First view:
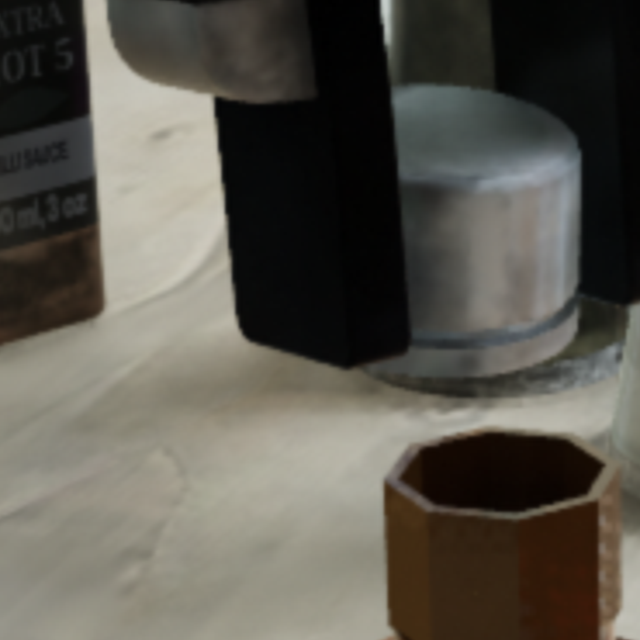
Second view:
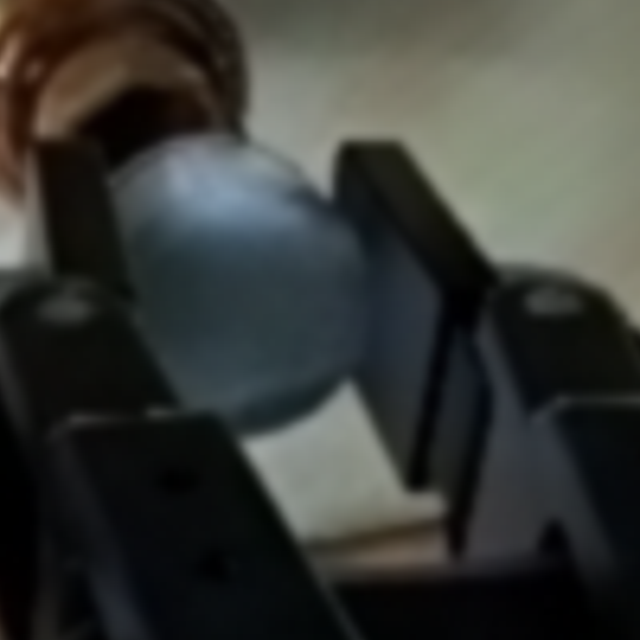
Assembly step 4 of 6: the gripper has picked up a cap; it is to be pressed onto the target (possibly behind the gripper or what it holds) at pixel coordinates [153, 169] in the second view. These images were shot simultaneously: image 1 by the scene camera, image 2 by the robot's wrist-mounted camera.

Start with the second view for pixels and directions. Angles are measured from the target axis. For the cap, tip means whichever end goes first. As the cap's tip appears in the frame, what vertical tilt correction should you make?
Tip tilted up

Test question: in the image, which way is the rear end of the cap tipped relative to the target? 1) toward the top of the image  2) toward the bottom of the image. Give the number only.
1

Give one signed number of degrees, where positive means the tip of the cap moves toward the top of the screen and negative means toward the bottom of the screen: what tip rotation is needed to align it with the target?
6

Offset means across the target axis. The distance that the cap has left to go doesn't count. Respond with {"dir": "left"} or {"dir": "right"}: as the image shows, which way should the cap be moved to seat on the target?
{"dir": "left"}

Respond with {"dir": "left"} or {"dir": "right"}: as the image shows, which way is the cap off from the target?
{"dir": "right"}

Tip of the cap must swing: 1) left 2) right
1

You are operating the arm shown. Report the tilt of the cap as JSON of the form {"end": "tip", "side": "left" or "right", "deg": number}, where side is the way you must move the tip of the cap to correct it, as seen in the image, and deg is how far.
{"end": "tip", "side": "left", "deg": 2}

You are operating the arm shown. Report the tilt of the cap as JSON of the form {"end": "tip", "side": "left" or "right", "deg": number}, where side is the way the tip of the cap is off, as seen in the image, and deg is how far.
{"end": "tip", "side": "right", "deg": 2}

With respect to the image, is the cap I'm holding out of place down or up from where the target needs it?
down

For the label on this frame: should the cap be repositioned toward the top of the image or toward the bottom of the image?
Top
